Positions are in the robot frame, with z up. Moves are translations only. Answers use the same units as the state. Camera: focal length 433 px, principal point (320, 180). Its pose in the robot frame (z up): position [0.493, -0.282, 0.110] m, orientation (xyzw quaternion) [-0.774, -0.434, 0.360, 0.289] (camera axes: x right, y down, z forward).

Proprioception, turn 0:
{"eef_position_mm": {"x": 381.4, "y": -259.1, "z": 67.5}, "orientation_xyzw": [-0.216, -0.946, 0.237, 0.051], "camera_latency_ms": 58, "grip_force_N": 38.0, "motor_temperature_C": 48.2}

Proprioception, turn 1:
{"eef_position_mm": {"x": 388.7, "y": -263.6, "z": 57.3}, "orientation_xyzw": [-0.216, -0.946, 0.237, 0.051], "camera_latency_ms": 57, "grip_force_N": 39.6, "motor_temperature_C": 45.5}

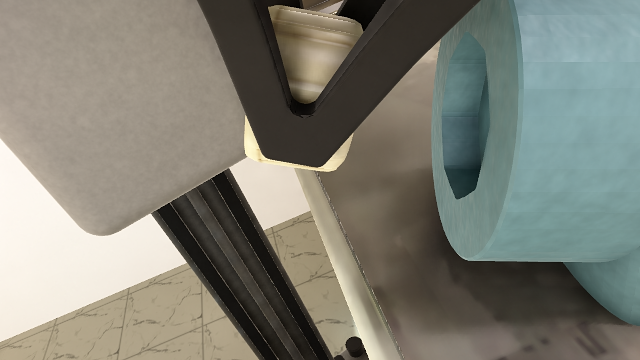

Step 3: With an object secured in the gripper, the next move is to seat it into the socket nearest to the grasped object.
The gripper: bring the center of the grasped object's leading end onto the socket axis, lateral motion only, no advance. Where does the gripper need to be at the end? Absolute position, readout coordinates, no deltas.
{"x": 390.5, "y": -265.7, "z": 53.4}
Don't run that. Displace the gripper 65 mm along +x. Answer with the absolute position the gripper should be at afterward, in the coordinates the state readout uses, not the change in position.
{"x": 453.7, "y": -263.6, "z": 57.3}
